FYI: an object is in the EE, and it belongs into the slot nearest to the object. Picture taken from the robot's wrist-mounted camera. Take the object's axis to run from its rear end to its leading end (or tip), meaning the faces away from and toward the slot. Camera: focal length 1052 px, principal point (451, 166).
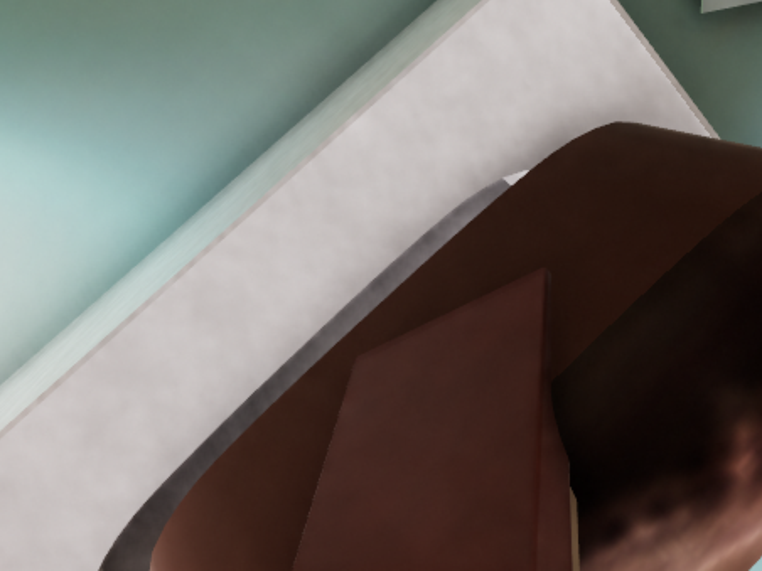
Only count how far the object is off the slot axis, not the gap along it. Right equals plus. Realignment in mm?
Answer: -5.8 mm
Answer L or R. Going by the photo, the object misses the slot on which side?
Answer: R
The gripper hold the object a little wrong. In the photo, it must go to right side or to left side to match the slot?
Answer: Left side
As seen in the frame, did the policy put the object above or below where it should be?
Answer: Above
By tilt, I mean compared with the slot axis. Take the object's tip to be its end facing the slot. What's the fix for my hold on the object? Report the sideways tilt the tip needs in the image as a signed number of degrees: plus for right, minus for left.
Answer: 3°
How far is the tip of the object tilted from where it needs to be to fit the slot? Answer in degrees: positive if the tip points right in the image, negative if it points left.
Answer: -3°
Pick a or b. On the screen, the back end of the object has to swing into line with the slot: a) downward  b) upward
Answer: b
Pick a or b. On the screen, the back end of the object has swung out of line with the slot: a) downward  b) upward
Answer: a
